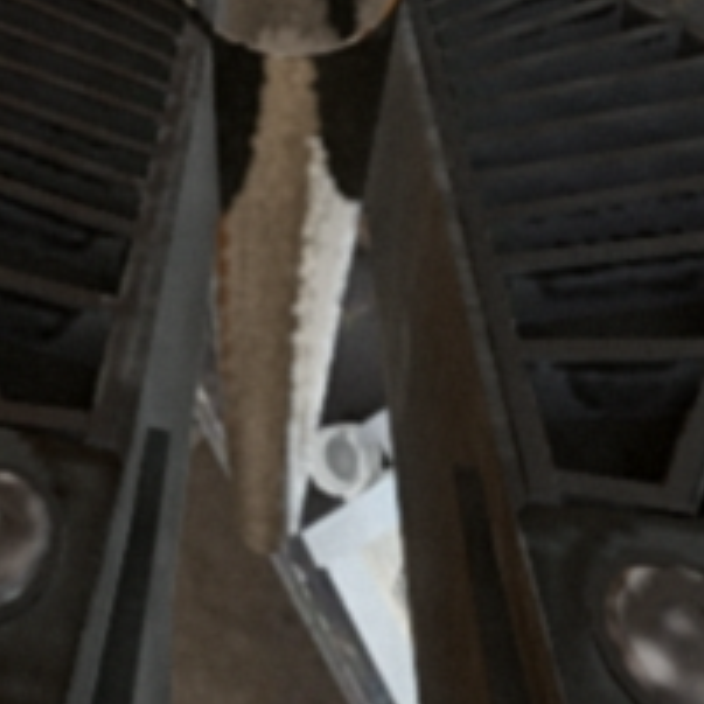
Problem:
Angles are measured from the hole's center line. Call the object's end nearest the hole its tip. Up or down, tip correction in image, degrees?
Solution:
Up 13°
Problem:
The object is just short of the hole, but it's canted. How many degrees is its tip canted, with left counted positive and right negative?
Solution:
+13°
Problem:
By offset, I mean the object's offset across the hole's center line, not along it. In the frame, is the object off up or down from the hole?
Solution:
down
